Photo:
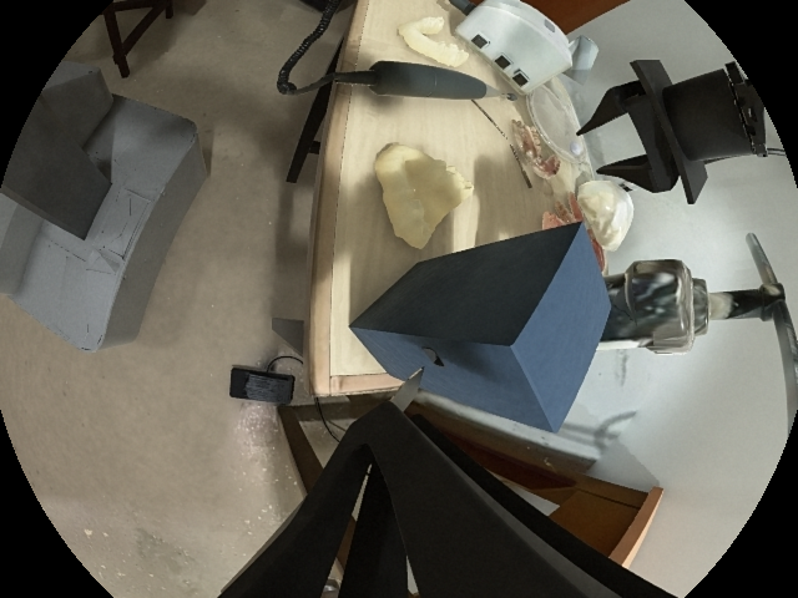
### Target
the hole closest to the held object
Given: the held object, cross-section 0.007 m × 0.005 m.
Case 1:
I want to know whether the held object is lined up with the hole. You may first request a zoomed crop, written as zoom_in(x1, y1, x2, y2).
zoom_in(360, 300, 490, 430)
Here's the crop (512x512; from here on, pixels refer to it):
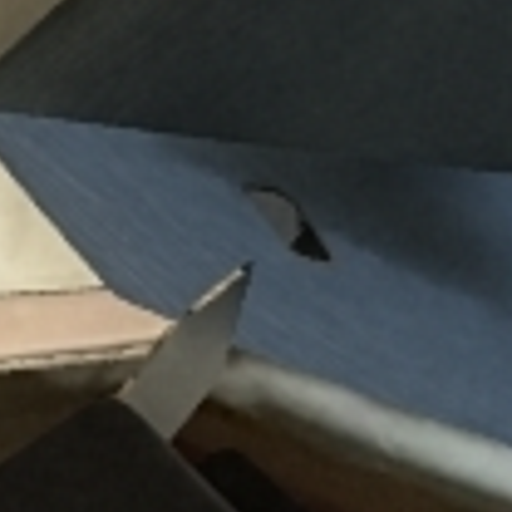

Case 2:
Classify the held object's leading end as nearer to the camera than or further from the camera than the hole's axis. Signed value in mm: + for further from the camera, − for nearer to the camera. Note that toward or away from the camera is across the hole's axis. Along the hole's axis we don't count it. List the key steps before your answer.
Leading end at [252, 263], hole at [290, 226]
Gap along the axis ≈ 6.4 mm
Pushed straight in, it lands at [303, 204]
Its miss has a component of 25.7 px nearer to the camera
Scale that way ≈ 4.44 px/mm
Offset = 25.7 / 4.44 = 5.8 mm
So: -5.8

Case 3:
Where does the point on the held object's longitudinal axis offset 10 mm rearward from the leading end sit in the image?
[176, 368]

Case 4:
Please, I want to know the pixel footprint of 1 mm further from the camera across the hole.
4.2

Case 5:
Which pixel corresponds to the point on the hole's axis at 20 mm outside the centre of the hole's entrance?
[127, 407]

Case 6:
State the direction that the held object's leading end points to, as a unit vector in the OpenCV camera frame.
[0.57, -0.68, 0.45]

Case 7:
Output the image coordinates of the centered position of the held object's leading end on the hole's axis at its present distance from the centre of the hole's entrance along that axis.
[241, 282]
